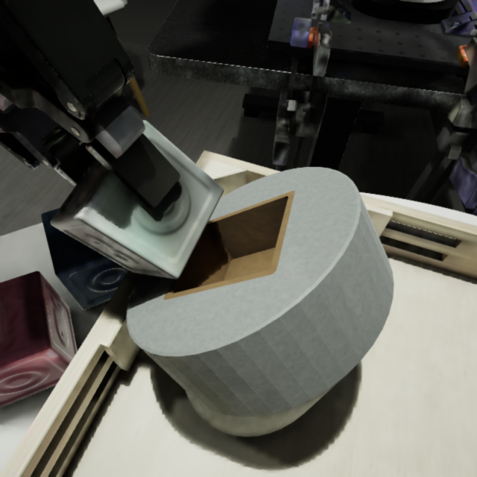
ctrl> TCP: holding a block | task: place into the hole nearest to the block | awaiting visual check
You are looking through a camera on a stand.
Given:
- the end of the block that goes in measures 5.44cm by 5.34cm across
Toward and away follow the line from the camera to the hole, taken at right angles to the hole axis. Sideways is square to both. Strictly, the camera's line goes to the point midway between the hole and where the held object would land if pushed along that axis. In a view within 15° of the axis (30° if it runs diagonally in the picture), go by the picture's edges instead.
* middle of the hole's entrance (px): (231, 242)
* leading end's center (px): (177, 233)
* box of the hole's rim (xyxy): [170, 195, 288, 294]
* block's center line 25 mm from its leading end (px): (141, 208)
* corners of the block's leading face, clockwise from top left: (176, 199), (226, 189), (179, 280), (134, 273)
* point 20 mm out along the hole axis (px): (210, 212)
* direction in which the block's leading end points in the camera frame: [0.67, 0.53, 0.53]
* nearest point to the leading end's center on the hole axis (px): (220, 227)
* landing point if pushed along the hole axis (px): (188, 247)
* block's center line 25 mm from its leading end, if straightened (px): (150, 198)

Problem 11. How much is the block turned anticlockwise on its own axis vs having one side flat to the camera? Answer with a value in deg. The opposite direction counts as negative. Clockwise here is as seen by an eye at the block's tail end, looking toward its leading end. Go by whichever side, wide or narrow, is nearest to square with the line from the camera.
18

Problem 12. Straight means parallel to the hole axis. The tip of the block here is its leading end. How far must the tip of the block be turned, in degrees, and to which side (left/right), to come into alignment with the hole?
15 degrees, left

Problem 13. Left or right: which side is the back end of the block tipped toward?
Left

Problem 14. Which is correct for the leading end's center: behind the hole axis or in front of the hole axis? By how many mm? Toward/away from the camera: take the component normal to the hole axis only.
27.5 mm behind

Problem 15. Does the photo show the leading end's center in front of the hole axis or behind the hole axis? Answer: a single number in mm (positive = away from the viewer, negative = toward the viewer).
27.5

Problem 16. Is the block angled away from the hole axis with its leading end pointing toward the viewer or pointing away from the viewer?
away

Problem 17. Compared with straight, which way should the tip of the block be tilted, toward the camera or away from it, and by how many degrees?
Toward the camera, 5°

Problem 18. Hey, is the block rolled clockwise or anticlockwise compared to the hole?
clockwise

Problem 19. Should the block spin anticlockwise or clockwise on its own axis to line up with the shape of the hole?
anticlockwise
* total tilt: 16 deg
